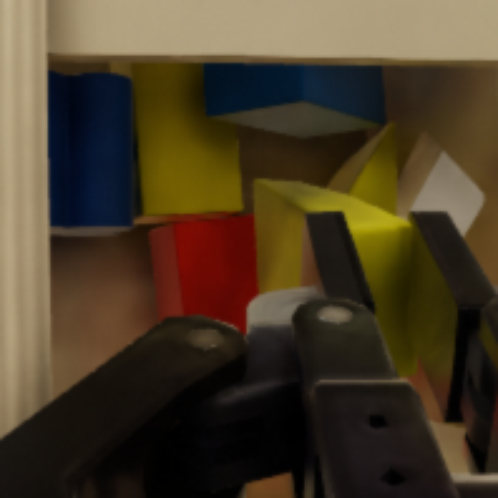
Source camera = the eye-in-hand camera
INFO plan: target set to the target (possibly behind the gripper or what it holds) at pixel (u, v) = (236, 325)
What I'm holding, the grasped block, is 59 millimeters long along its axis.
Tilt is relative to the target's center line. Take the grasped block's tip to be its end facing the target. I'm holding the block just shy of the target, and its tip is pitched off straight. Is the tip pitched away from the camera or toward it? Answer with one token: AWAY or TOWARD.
AWAY
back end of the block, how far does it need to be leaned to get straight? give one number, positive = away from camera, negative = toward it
+4°
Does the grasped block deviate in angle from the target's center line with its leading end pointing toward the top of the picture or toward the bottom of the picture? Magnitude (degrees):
Up, 16°
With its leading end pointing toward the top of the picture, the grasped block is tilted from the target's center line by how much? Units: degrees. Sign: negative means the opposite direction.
16
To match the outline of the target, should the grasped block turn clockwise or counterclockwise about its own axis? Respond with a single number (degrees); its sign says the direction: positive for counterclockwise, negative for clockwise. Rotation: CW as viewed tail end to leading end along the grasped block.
-1
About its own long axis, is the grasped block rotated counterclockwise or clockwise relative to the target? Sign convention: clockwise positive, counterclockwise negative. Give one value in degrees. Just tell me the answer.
-1
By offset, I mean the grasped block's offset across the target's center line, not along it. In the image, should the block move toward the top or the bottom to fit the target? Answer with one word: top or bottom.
bottom
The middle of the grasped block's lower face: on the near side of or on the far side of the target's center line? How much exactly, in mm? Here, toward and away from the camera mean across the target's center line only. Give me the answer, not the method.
Far side, 4 mm
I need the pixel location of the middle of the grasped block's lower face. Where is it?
(281, 234)
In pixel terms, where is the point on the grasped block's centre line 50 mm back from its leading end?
(364, 289)
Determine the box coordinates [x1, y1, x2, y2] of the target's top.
[172, 211, 298, 444]
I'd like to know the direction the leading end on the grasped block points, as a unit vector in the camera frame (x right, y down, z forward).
[-0.24, -0.20, 0.95]
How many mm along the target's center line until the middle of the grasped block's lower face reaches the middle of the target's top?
27 mm
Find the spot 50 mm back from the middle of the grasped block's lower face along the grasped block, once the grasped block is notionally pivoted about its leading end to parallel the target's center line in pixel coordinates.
(378, 216)
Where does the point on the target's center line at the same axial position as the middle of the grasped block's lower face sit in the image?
(273, 328)
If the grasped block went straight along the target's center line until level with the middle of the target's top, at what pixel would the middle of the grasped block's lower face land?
(243, 241)
